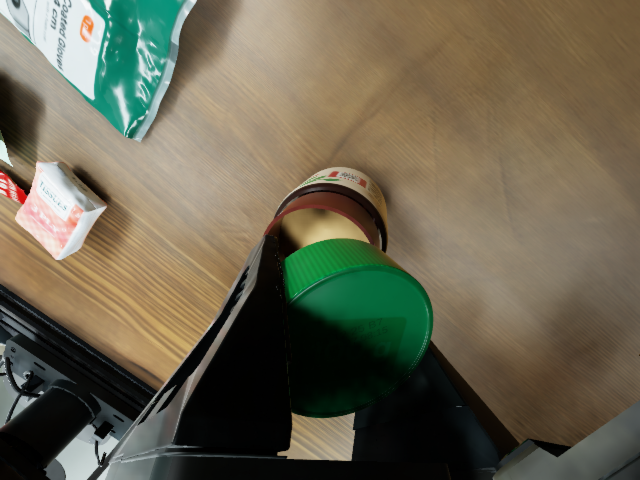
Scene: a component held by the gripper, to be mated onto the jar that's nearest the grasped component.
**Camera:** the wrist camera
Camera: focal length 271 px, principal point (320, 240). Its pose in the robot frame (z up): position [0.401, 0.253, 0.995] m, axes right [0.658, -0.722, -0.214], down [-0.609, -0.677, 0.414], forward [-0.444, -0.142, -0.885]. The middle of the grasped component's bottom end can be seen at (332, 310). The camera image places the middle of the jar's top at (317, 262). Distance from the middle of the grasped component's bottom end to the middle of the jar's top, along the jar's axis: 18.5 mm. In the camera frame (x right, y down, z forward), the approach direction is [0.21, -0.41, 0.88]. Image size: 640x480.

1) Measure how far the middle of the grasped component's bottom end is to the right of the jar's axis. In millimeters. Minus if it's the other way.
13.9
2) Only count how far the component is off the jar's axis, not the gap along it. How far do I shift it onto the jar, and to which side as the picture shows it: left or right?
13.9 mm to the left
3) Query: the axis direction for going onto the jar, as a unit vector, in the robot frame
[0.00, 0.00, -1.00]
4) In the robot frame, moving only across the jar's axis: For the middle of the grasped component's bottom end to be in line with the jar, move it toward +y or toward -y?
+y
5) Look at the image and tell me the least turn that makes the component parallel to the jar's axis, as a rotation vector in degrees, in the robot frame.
[-18, -22, 0]
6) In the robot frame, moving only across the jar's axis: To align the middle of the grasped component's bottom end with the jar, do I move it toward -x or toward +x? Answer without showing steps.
+x
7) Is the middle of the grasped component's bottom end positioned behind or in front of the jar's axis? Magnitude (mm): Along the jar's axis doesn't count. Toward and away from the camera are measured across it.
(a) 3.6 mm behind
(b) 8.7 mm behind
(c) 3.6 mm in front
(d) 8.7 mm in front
b
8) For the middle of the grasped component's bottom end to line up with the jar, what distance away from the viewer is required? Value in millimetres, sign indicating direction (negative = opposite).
-8.7
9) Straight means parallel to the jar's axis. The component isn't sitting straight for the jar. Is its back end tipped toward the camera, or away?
Toward
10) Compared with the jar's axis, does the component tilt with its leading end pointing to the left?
Yes
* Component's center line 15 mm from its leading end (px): (344, 332)
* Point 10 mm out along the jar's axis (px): (312, 273)
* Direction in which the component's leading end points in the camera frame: [-0.28, -0.35, 0.90]
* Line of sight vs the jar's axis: 32°
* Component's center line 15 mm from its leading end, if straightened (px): (325, 335)
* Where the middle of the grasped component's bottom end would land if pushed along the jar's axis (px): (338, 286)
